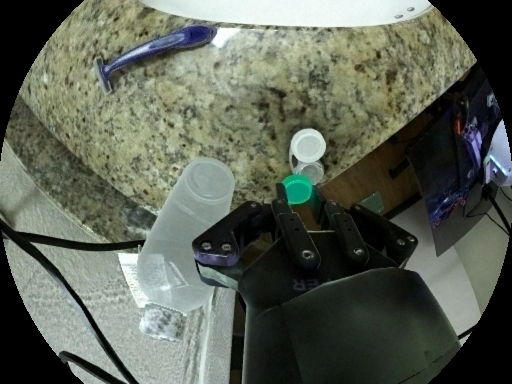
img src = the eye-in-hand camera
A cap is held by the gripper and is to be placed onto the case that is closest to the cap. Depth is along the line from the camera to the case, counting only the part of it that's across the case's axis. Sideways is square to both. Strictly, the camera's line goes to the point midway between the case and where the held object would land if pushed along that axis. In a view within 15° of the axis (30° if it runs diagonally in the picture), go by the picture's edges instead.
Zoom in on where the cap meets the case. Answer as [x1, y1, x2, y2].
[230, 140, 340, 250]
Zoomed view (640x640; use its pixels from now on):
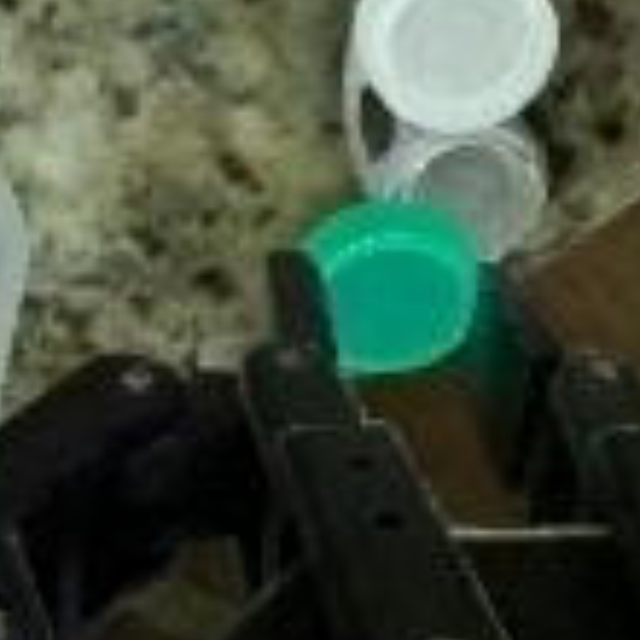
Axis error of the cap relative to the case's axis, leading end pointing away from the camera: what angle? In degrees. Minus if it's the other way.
0
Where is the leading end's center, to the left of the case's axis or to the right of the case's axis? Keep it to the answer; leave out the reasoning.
Left
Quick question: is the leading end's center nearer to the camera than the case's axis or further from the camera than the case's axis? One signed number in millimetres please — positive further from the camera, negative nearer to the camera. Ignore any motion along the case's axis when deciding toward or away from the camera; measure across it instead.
+1.3
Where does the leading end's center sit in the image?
(384, 274)
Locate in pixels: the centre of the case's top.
(468, 206)
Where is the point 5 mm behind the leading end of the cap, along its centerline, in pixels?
(388, 294)
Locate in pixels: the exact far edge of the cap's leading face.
(405, 338)
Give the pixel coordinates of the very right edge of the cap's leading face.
(473, 249)
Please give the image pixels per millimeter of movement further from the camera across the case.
4.6
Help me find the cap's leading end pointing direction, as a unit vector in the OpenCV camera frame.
[0.04, -0.66, 0.75]
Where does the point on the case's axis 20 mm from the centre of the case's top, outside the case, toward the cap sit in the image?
(495, 281)
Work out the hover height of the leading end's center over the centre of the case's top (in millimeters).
9.2 mm
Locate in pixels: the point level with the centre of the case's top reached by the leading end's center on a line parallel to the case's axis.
(376, 241)
